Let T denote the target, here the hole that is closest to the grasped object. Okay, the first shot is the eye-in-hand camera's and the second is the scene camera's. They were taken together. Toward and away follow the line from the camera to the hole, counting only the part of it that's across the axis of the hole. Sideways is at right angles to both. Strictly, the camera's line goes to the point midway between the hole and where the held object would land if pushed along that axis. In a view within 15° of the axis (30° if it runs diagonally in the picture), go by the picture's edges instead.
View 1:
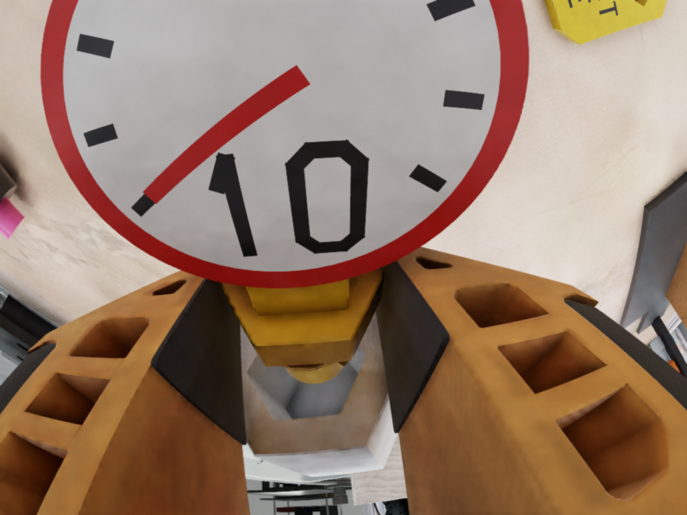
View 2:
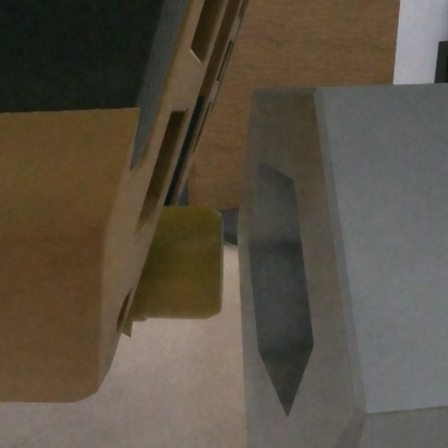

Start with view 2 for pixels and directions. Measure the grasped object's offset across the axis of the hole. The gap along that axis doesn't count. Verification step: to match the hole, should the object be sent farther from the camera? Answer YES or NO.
NO
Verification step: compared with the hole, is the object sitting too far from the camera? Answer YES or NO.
YES
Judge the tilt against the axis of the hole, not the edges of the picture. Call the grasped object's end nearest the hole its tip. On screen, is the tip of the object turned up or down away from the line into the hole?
down
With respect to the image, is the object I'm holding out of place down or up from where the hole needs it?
up
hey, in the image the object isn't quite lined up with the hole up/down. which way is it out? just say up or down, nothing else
up
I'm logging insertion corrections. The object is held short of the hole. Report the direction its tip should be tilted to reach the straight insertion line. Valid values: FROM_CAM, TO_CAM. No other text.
FROM_CAM
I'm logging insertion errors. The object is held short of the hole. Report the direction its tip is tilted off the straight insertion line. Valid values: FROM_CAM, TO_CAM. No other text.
TO_CAM
